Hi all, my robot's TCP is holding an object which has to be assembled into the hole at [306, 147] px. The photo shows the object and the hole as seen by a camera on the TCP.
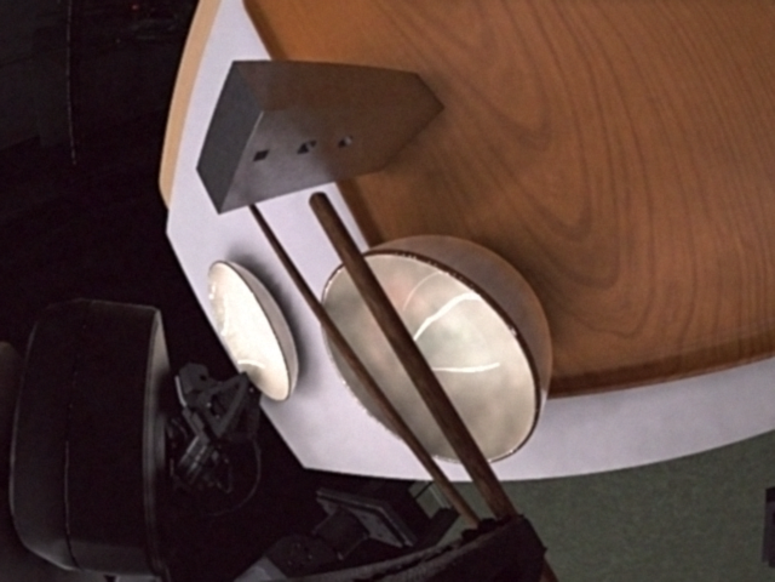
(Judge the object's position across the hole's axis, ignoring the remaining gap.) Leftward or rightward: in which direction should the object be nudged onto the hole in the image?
Rightward
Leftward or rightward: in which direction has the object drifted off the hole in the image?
Leftward
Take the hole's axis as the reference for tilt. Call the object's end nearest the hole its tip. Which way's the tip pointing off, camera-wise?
Away from the camera.
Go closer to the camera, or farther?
Farther.
